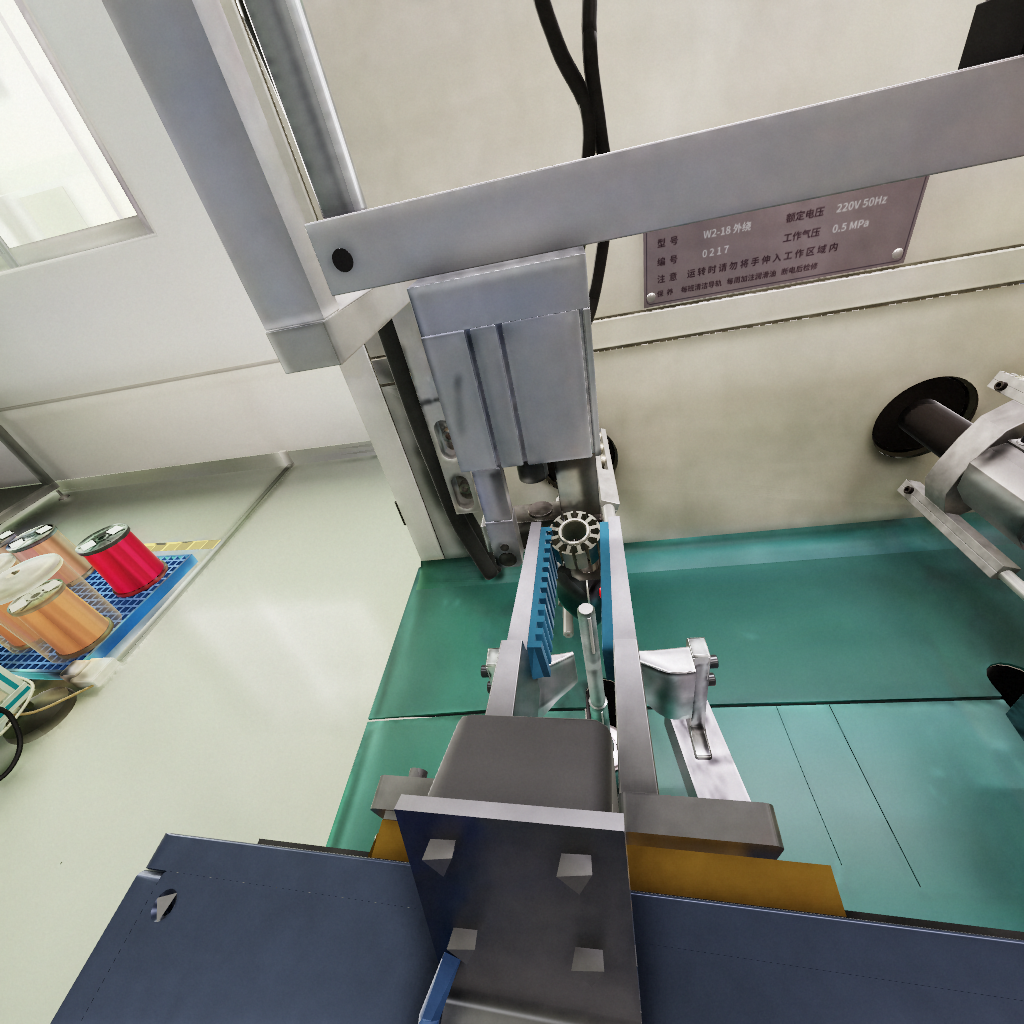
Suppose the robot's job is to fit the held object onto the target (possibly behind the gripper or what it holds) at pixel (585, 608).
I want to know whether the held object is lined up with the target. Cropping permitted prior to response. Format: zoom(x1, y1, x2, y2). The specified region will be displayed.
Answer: zoom(490, 510, 660, 680)
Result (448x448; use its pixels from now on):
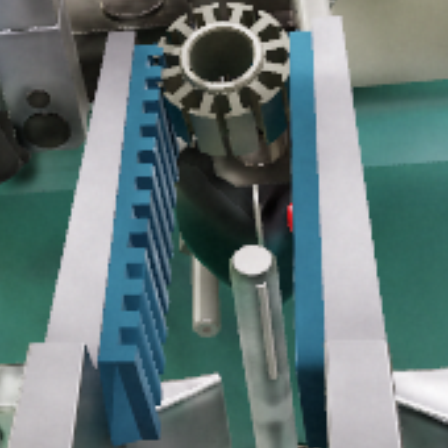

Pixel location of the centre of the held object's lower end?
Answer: [231, 102]

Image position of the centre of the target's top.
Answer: [252, 259]

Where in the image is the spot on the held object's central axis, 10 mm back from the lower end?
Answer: [222, 60]

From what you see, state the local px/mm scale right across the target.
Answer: 6.4

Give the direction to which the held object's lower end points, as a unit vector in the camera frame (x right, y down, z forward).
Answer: [0.23, 0.59, 0.77]

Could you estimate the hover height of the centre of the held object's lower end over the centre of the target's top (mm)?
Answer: 38.7 mm

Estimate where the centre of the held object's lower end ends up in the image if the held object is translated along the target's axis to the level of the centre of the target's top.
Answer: [256, 289]

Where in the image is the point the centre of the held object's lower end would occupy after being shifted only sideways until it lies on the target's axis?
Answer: [227, 73]

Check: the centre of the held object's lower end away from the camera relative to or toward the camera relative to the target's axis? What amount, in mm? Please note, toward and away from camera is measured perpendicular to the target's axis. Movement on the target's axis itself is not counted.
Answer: Toward, 5.9 mm

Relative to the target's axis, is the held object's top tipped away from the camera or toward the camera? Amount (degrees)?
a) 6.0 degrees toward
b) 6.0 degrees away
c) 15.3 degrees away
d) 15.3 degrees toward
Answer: d

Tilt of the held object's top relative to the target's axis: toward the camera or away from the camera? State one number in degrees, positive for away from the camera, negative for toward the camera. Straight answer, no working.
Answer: -15.3
